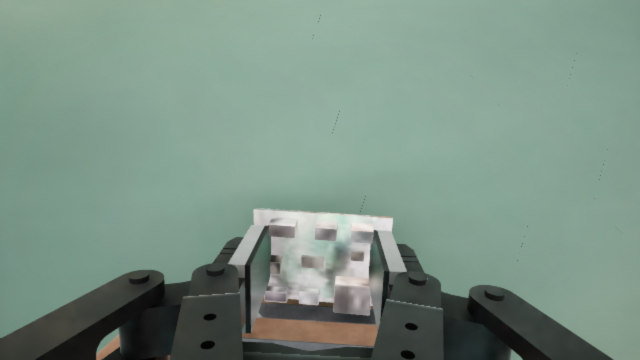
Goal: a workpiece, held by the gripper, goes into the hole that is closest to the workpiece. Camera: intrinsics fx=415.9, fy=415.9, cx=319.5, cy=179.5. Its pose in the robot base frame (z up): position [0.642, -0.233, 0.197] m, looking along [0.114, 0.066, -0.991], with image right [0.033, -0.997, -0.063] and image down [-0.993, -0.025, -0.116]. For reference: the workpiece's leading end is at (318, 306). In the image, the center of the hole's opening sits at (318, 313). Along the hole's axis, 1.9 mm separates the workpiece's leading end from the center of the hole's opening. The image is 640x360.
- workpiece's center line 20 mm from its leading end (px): (320, 261)
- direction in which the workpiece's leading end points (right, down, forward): [-0.03, 0.95, 0.32]
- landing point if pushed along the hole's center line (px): (318, 310)
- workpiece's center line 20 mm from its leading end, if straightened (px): (319, 257)
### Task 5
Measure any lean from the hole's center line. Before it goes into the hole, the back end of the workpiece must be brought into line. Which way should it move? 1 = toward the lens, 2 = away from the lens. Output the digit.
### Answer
2
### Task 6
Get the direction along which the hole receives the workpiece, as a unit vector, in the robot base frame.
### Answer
[-0.97, 0.00, -0.26]
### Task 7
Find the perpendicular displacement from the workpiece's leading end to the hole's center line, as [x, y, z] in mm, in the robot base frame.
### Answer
[-0.6, -0.3, 2.3]
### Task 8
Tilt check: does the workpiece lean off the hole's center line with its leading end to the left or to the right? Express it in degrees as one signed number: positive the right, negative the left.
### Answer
-0.8
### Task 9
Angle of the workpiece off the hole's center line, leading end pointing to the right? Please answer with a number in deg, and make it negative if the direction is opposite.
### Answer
-0.8
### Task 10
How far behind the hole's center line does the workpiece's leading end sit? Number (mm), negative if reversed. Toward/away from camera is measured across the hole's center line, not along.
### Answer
+2
